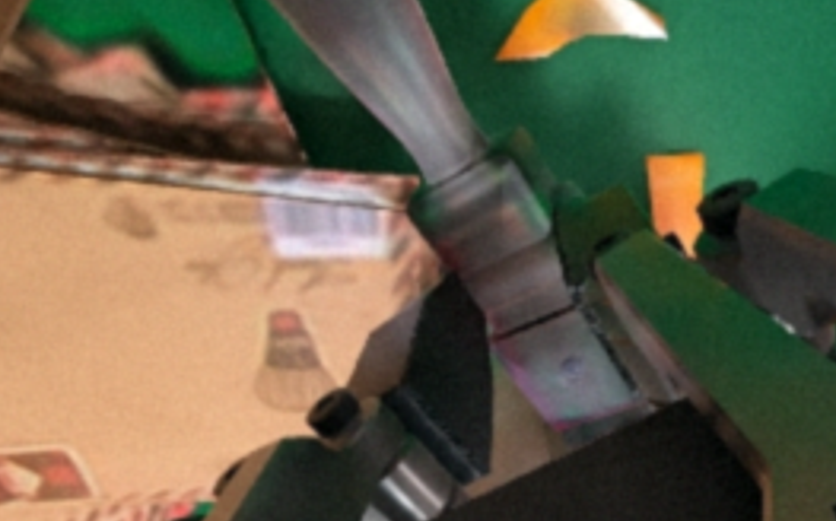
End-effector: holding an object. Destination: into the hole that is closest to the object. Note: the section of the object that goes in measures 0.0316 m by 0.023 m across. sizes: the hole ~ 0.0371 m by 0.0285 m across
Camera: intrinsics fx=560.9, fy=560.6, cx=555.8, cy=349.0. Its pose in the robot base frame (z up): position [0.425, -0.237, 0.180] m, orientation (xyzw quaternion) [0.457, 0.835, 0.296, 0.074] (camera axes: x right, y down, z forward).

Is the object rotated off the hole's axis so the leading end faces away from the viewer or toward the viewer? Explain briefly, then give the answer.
Leading end at [610, 386]
50 mm back along its center line: [506, 229]
If it were straight, that would be at [507, 234]
The difference has a component of 5.1 px away from the viewer
At about 1.74 px/mm, that's 5.1 / 1.74 = 2.9 mm
Its back end leans asin(2.9 / 50) = 3° that way, so its leading end points toward the viewer
So: toward

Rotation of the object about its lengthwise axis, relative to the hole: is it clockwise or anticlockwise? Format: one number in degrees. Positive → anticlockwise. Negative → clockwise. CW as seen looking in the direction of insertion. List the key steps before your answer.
Across its leading end, its midline runs from [559, 403] to [667, 367]
Matched to the hole, that would run from [559, 413] to [664, 357]
So it's rolled about 15° clockwise
So: -15

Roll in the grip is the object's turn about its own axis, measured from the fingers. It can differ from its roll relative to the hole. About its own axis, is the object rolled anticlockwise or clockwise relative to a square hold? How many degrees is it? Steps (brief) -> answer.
Across its leading end, its midline runs from [559, 403] to [667, 367]
Square in the fingers, that would run from [559, 412] to [664, 358]
So it's rolled about 13° clockwise
So: clockwise, 13°

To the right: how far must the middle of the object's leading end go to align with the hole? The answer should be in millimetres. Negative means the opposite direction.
2.3

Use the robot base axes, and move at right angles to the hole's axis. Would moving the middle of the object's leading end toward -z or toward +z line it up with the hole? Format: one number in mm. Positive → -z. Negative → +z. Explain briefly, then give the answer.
Move to the right ≈ 2.3 mm, along [-0.89, 0.42, -0.15]
Move away from the viewer ≈ 2.2 mm, along [0.14, -0.06, -0.99]
z: 2.3 × -0.15 + 2.2 × -0.99 = -2.5 mm
So: 2.5

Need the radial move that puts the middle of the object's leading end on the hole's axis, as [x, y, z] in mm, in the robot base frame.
[-1.8, 0.8, -2.5]

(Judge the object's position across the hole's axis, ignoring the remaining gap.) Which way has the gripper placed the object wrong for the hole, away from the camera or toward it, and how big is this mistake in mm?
Toward the camera, 2.2 mm.

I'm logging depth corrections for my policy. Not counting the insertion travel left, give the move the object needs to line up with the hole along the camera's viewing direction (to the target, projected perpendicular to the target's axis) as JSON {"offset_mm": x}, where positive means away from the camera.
{"offset_mm": 2.2}

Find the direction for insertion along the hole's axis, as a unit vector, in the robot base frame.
[0.43, 0.91, 0.00]

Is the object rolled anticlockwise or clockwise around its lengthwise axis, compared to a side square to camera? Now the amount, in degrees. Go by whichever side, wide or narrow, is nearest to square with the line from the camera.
clockwise, 24°

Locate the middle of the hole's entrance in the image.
[617, 380]

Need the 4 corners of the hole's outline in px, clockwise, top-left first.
[550, 380], [664, 318], [700, 380], [565, 450]

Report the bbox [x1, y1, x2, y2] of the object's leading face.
[554, 339, 669, 434]

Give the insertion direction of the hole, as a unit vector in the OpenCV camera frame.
[0.49, 0.67, 0.55]

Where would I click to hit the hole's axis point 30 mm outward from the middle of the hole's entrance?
[563, 298]

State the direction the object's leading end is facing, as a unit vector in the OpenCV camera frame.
[0.50, 0.71, 0.50]

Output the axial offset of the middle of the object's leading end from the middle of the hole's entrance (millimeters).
1.6 mm

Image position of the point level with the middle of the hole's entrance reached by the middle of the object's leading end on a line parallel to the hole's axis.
[613, 390]
